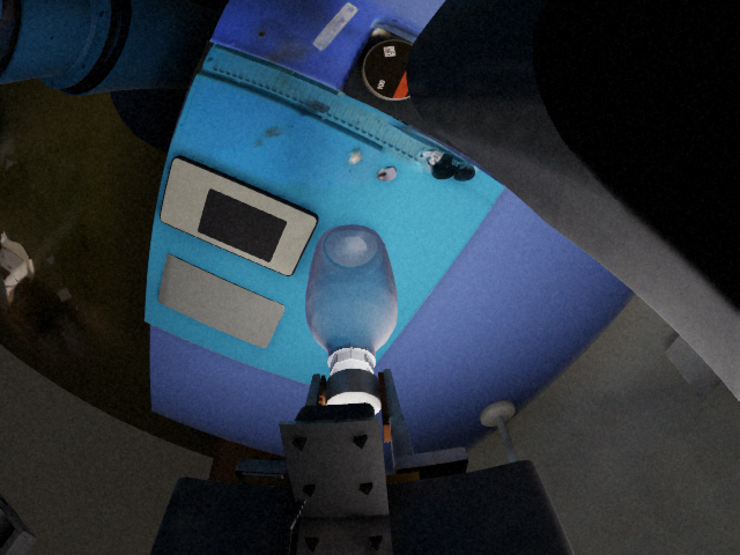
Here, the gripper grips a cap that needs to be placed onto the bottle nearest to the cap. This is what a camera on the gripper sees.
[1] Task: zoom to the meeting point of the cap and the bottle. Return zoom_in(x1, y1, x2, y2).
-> zoom_in(290, 330, 410, 450)
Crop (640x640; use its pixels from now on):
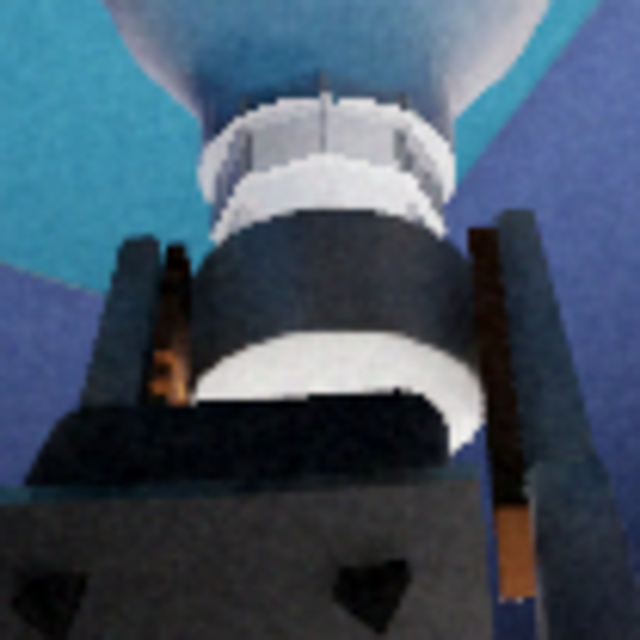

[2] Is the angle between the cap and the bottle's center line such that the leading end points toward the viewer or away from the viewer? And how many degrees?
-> 2 degrees toward

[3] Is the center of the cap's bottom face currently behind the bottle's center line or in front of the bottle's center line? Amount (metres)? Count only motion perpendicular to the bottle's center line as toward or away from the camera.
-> 0.0034 m behind

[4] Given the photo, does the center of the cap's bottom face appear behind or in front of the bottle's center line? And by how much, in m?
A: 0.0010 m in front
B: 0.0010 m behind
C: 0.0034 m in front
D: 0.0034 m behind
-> D

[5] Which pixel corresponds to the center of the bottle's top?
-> [328, 233]

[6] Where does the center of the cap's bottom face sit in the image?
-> [334, 289]

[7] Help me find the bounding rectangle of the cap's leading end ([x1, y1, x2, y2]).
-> [191, 199, 477, 368]

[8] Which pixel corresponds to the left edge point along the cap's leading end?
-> [191, 290]

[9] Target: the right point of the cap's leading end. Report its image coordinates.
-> [477, 286]

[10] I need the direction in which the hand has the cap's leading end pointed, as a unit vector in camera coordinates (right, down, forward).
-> [-0.05, -0.56, 0.82]

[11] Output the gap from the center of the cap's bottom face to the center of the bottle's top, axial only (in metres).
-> 0.0050

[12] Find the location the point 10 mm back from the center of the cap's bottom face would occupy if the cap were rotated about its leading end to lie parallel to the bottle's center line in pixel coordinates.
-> [335, 365]

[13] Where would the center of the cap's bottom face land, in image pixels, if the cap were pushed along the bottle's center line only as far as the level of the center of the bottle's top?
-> [333, 253]
